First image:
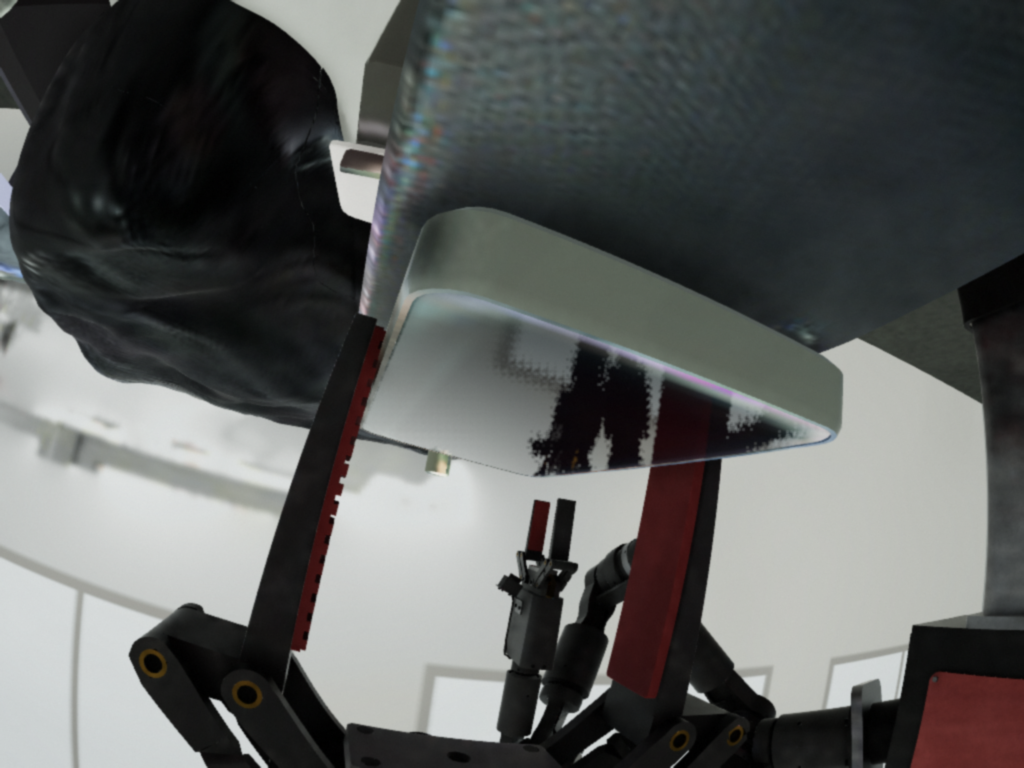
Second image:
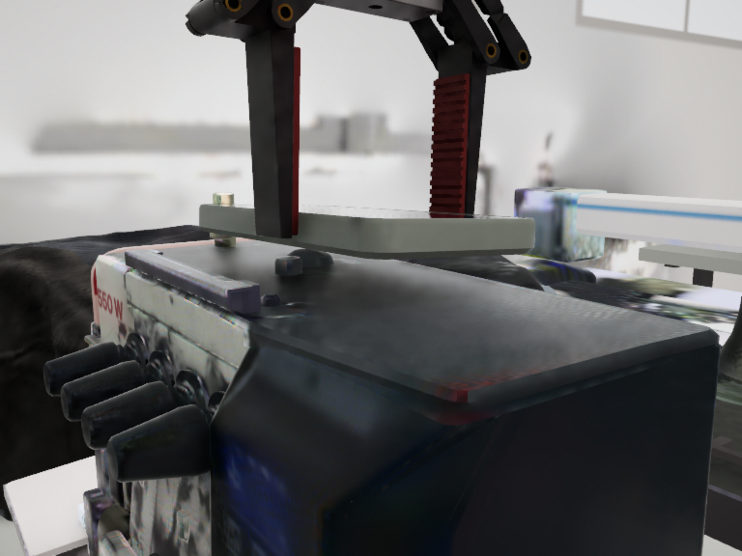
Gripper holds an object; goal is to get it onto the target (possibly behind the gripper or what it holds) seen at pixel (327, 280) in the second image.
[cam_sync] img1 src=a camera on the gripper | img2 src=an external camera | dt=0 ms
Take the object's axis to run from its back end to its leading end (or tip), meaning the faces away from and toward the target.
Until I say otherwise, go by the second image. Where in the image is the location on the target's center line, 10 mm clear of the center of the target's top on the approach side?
(327, 258)
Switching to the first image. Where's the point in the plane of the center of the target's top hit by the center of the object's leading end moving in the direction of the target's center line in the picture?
(528, 335)
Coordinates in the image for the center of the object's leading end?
(520, 389)
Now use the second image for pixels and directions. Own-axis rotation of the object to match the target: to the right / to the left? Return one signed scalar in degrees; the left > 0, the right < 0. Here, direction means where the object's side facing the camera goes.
-1
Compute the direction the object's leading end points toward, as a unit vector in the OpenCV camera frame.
[-0.03, 0.99, 0.12]
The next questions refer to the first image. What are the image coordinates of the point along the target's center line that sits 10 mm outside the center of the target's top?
(565, 374)
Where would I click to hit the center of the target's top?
(569, 341)
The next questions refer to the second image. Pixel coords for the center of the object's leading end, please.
(344, 240)
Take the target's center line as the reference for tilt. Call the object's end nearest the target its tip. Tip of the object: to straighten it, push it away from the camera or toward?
Away
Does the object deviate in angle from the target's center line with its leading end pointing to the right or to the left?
left
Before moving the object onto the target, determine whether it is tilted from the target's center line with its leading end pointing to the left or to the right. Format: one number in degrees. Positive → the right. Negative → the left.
-2
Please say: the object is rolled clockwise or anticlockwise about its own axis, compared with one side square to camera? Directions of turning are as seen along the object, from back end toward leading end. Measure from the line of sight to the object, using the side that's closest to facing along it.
anticlockwise
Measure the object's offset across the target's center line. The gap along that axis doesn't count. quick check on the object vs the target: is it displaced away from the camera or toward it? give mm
away from the camera, 9.3 mm
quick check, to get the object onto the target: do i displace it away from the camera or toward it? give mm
toward the camera, 9.3 mm
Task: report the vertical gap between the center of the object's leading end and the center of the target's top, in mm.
16.4 mm
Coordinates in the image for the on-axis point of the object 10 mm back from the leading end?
(345, 218)
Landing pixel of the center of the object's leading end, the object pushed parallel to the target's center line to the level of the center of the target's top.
(344, 276)
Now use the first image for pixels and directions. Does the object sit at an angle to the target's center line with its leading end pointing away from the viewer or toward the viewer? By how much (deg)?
toward, 1°
